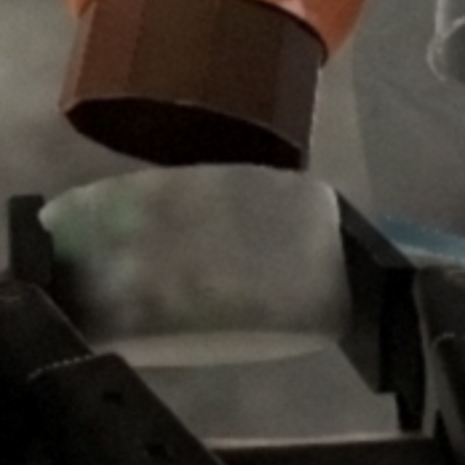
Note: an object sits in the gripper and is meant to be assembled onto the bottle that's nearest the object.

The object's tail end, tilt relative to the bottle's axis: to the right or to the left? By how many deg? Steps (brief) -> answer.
Leading end at [181, 212]
20 mm back along its center line: [196, 325]
If it were straight, that would be at [162, 323]
The difference has a component of 33.2 px to the right
At about 5.89 px/mm, that's 33.2 / 5.89 = 5.6 mm
Its tail end leans asin(5.6 / 20) = 16° that way, so its leading end points to the left
Final answer: Right, 16°
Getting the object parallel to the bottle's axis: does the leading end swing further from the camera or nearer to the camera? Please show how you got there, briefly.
If it were straight, the object would be seen about 79° from end-on
It's seen about 74° from end-on
Its tail end leans 79 - 74 = 5° nearer to the camera, so its leading end points further from the camera
Final answer: Nearer
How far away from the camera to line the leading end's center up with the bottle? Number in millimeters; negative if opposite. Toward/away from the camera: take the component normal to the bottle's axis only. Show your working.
Leading end at [181, 212], bottle at [178, 141]
Gap along the axis ≈ 12.8 mm
Pushed straight on, it lands at [193, 147]
Its miss has a component of 3.2 px further from the camera
Scale that way ≈ 1.39 px/mm
Offset = 3.2 / 1.39 = 2.3 mm
Final answer: -2.3
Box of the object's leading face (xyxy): [37, 163, 333, 249]
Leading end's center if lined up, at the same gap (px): [166, 207]
